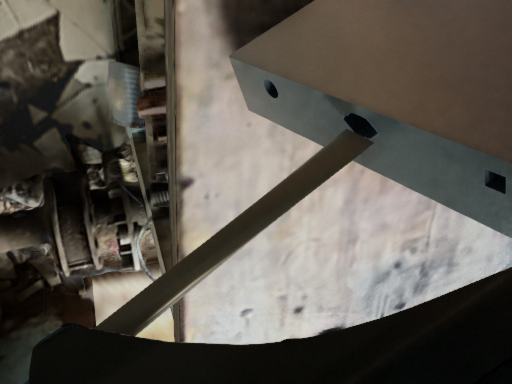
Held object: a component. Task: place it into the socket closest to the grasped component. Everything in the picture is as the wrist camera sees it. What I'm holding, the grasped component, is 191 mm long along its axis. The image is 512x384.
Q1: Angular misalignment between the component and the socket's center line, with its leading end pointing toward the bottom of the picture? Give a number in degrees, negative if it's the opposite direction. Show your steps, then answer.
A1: Leading end at [359, 135]
50 mm back along its center line: [240, 231]
If it were straight, that would be at [241, 228]
The difference has a component of 2.0 px toward the bottom of the picture
At about 3.37 px/mm, that's 2.0 / 3.37 = 0.6 mm
Its back end leans asin(0.6 / 50) = 1° that way, so its leading end points toward the top of the picture
=> -1
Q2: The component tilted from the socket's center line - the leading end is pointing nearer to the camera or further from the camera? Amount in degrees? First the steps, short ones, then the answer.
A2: Leading end at [359, 135]
50 mm back along its center line: [240, 231]
If it were straight, that would be at [241, 228]
The difference has a component of 3.2 px further from the camera
At about 0.79 px/mm, that's 3.2 / 0.79 = 4.1 mm
Its back end leans asin(4.1 / 50) = 5° that way, so its leading end points nearer to the camera
=> 5° nearer
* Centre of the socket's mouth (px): [360, 125]
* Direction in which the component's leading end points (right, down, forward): [0.77, -0.60, 0.22]
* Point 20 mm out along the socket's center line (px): [315, 160]
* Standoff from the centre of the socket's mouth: 2.3 mm
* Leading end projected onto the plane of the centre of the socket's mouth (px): [364, 131]
